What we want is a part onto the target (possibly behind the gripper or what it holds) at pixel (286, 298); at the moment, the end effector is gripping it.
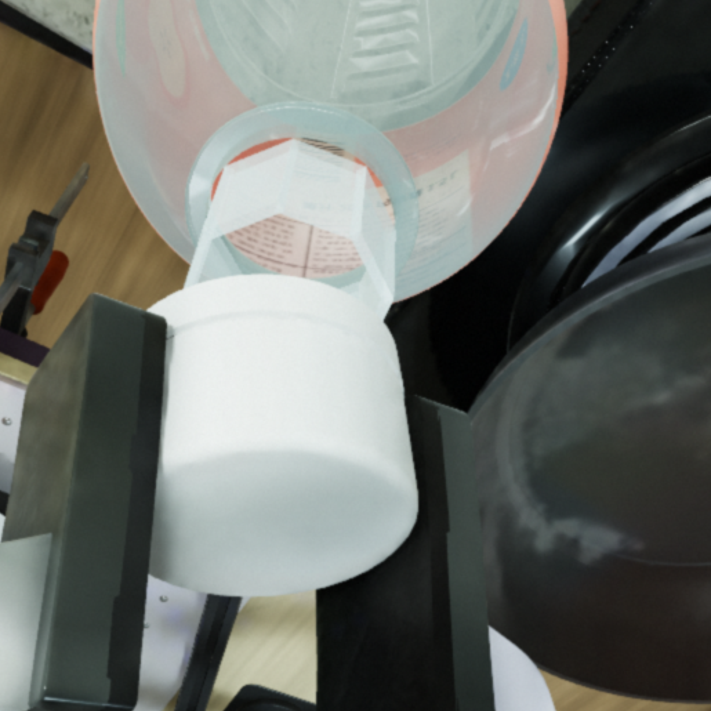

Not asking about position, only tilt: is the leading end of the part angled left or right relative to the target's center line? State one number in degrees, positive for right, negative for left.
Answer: -10.2

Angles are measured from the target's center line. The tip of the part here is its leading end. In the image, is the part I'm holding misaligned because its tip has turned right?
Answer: No

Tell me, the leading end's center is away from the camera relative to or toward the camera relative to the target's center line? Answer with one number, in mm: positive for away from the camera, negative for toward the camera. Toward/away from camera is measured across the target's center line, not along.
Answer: 2

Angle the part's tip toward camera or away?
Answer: away

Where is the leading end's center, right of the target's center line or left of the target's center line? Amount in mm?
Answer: Left, 1 mm
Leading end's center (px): (259, 372)
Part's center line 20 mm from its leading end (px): (265, 528)
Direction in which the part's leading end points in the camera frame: [-0.10, -0.77, 0.63]
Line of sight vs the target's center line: 34.0°
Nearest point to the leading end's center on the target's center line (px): (275, 362)
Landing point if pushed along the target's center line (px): (272, 308)
